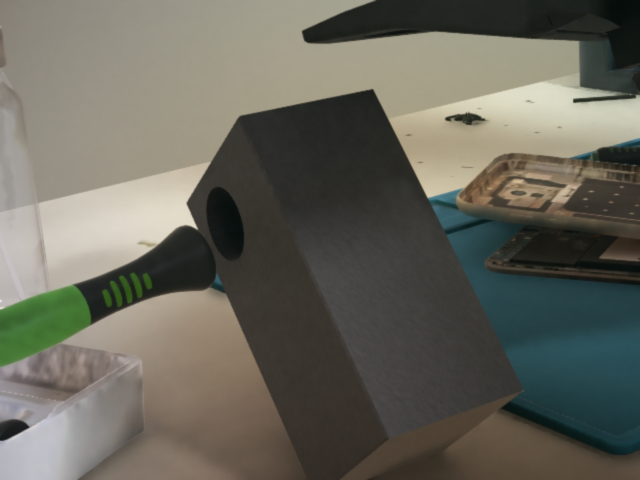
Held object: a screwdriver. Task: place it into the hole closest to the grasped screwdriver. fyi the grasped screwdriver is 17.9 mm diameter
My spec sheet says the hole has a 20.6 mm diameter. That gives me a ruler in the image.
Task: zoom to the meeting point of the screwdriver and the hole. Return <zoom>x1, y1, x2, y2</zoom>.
<zoom>20, 20, 380, 380</zoom>
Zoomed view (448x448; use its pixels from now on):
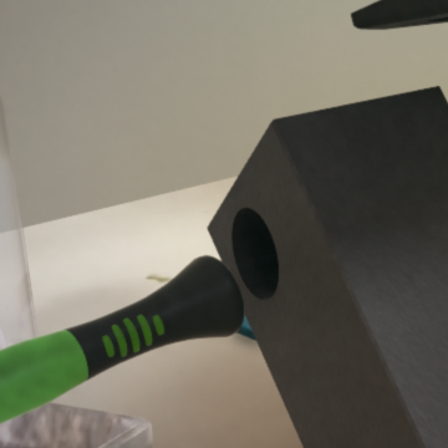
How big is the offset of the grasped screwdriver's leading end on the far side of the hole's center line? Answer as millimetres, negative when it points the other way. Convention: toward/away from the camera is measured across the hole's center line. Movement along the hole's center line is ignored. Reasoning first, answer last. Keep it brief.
Leading end at (225, 291), hole at (254, 254)
Gap along the axis ≈ 10.7 mm
Pushed straight in, it lands at (269, 280)
Its miss has a component of 7.9 px nearer to the camera
Scale that way ≈ 2.07 px/mm
Offset = 7.9 / 2.07 = 3.8 mm
=> -3.8
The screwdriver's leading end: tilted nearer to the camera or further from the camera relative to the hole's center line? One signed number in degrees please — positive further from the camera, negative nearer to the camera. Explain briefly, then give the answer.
If it were straight, the screwdriver would be seen about 65° from end-on
It's seen about 63° from end-on
Its back end leans 65 - 63 = 2° nearer to the camera, so its leading end points further from the camera
=> 2
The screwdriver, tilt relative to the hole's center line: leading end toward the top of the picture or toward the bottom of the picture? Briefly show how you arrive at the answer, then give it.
Leading end at (225, 291)
50 mm back along its center line: (16, 379)
If it were straight, that would be at (2, 348)
The difference has a component of 33.5 px toward the bottom of the picture
At about 5.08 px/mm, that's 33.5 / 5.08 = 6.6 mm
Its back end leans asin(6.6 / 50) = 8° that way, so its leading end points toward the top of the picture
=> up
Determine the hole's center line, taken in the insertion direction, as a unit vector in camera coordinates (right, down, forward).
[0.84, -0.22, 0.50]
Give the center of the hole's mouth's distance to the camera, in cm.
37.5 cm
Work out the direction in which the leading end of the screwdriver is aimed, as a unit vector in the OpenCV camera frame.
[0.78, -0.34, 0.53]
